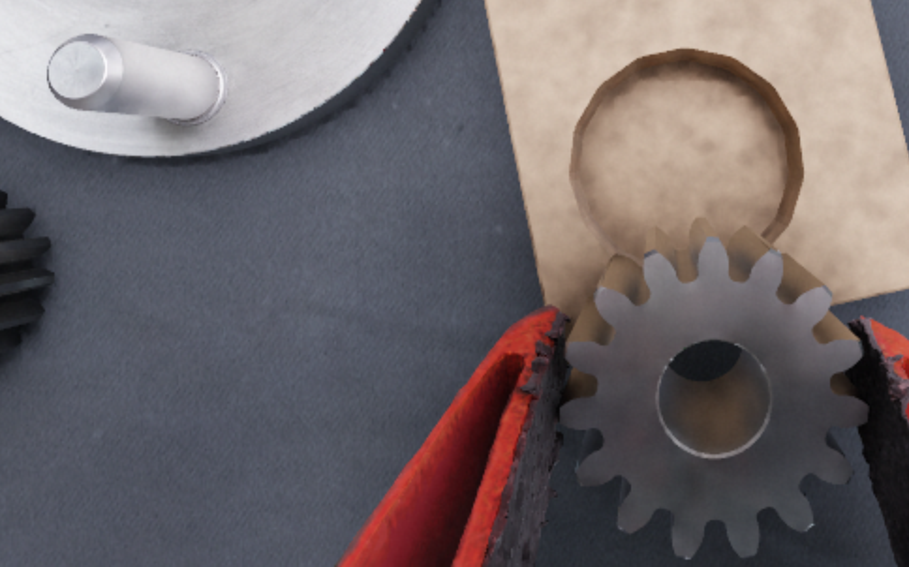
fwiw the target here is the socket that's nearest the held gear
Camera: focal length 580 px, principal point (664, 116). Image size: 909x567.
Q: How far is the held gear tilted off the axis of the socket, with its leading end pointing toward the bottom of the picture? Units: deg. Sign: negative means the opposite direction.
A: -1
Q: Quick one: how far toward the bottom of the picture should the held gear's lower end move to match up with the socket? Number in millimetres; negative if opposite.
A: -30.6
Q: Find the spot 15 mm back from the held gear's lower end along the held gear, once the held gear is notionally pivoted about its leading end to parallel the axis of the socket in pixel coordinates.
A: (707, 367)
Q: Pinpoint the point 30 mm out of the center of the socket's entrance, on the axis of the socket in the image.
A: (695, 165)
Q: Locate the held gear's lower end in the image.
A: (701, 337)
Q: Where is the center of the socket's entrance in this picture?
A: (686, 164)
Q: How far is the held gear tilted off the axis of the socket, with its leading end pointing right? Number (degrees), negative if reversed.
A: 0
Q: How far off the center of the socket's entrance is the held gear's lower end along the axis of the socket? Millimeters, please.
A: Hard to tell when looking along the axis: roughly 0 to 10 mm. A look from the side would settle it.
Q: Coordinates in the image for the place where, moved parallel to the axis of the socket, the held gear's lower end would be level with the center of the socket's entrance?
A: (700, 332)
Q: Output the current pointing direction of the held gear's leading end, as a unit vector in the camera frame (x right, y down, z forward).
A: [-0.01, 0.06, 1.00]
